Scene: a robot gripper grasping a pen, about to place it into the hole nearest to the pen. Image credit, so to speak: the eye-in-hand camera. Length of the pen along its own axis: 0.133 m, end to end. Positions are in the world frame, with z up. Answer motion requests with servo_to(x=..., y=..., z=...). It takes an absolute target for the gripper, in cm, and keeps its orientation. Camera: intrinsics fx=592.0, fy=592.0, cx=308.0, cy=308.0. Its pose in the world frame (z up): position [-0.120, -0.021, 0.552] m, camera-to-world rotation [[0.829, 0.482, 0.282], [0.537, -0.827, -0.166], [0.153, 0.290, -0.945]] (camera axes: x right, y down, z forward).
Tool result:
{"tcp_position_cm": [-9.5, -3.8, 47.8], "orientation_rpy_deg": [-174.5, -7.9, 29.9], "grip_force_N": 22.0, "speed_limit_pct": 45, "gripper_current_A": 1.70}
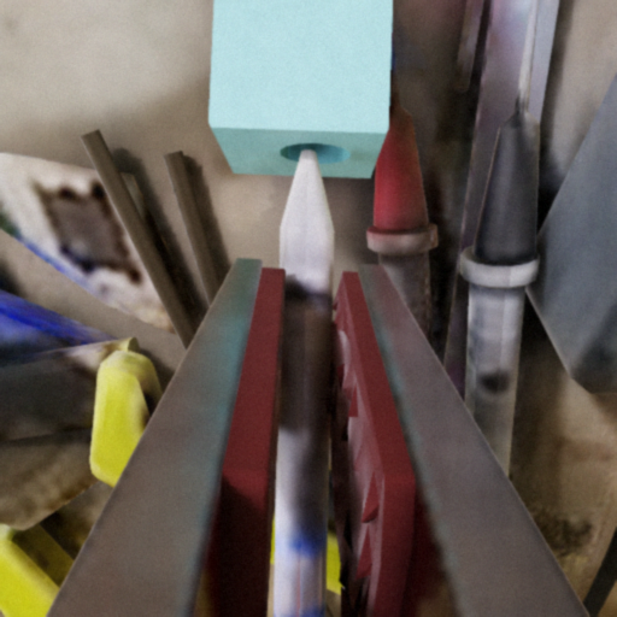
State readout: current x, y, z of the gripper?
[-9.5, -3.8, 47.8]
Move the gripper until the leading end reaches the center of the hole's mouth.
servo_to(x=-9.4, y=-3.8, z=47.5)
